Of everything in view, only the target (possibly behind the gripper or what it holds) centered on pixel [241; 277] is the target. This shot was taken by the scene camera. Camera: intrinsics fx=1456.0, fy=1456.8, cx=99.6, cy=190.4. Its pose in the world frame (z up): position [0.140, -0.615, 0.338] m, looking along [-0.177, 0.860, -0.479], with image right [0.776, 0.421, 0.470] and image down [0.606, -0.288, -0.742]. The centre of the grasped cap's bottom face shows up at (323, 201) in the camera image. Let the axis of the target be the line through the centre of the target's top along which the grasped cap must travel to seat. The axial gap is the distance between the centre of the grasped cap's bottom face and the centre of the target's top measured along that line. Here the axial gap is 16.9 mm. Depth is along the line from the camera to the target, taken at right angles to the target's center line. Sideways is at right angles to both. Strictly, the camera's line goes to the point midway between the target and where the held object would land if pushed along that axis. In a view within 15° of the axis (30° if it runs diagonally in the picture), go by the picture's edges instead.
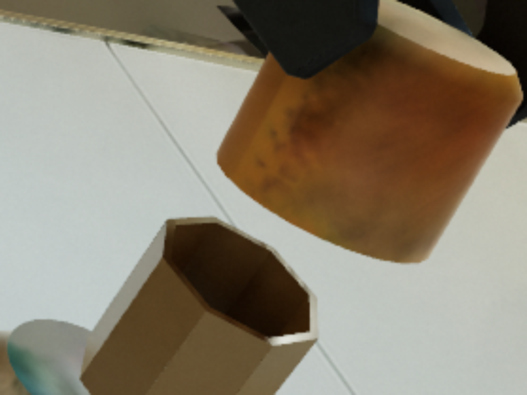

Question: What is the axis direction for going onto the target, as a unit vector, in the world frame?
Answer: [0.00, 0.00, -1.00]

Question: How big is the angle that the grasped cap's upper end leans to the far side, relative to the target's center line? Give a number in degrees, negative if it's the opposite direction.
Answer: 8

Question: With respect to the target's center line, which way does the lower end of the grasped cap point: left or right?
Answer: right

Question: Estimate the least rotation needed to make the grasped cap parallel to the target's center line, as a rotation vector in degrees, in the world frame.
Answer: [7, 10, 0]

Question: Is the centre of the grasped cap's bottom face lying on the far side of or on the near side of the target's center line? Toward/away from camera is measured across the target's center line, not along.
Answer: far side

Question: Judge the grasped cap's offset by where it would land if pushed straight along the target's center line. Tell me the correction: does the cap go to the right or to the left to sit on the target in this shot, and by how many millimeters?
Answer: To the left, 3.0 millimeters

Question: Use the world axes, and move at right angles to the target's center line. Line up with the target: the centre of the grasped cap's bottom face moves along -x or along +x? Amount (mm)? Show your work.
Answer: Move right ≈ -3.0 mm, along [1.00, 0.07, 0.00]
Move to the far side ≈ -2.0 mm, along [-0.07, 1.00, 0.00]
x: -3.0 × 1.0 + -2.0 × -0.07 = -2.9 mm
=> 2.9 mm -x

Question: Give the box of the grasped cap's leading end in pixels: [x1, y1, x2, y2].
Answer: [215, 144, 430, 263]

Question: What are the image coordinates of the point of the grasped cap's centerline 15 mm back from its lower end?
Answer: (369, 110)

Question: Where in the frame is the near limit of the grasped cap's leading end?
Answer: (300, 229)

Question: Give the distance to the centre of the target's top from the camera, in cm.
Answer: 21.9 cm

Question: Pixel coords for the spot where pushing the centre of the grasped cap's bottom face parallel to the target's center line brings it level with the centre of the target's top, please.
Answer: (262, 284)
